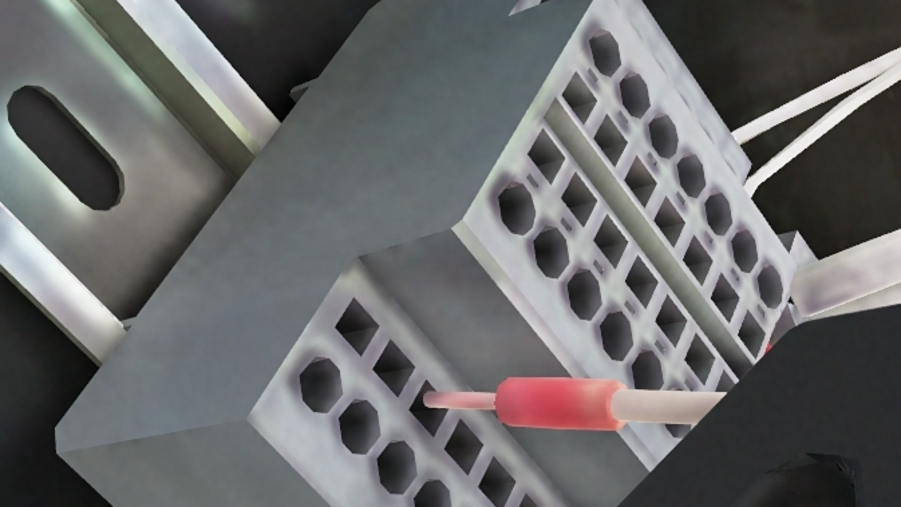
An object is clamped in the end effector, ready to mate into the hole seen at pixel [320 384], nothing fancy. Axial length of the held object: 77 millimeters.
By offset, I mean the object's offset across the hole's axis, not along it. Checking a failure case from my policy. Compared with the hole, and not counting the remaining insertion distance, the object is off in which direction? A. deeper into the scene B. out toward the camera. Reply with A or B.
A

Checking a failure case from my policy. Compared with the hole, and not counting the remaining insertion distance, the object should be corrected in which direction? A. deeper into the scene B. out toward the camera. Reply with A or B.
B

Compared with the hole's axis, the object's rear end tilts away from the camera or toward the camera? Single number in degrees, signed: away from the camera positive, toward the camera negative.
-2.8
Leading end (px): (427, 400)
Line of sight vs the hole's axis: 41.2°
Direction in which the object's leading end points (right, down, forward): [-0.71, 0.16, 0.68]
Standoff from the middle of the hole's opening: 1.6 mm
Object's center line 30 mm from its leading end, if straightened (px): (724, 344)
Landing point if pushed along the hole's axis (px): (414, 402)
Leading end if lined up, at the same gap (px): (333, 381)
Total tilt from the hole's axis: 4.1°
